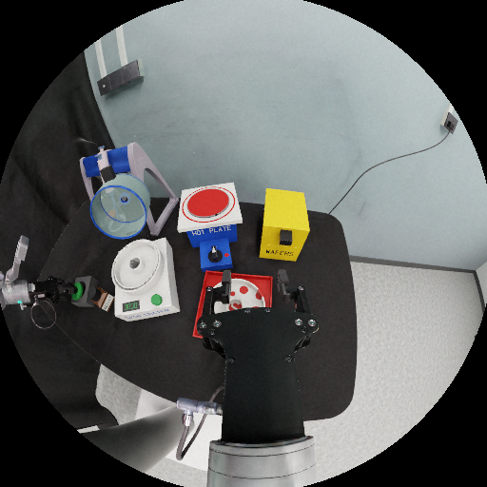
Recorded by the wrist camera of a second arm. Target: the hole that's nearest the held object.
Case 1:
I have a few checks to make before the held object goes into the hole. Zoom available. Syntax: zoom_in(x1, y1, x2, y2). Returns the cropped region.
zoom_in(30, 240, 130, 340)
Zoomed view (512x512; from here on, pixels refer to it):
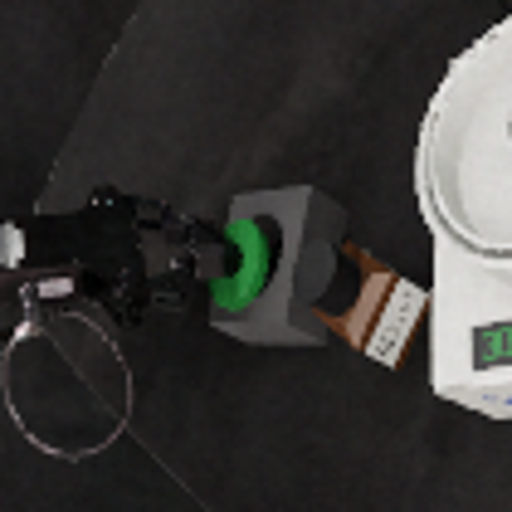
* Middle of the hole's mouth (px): (254,256)
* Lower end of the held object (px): (242,266)
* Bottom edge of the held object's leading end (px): (226,308)
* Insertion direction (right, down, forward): [0.01, 0.58, 0.82]
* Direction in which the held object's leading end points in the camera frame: [0.01, 0.56, 0.83]
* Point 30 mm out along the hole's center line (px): (220,234)
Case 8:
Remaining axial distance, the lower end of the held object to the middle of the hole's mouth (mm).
Unclear at this size: roughly 0 to 50 mm. A closer look would settle it.
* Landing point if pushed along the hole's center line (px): (247,269)
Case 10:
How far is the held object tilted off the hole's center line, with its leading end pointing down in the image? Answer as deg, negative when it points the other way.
-1
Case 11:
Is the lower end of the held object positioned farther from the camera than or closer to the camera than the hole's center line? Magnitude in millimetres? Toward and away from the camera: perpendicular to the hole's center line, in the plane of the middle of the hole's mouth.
Hard to tell from this view: somewhere between 9.0 mm closer and 14.0 mm farther. A closer look or another angle would help.
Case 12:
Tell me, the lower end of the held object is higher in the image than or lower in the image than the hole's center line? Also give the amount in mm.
Unclear from this view: probably between 8.0 mm lower and 21.0 mm lower. I'd look again from closer, or from another side.
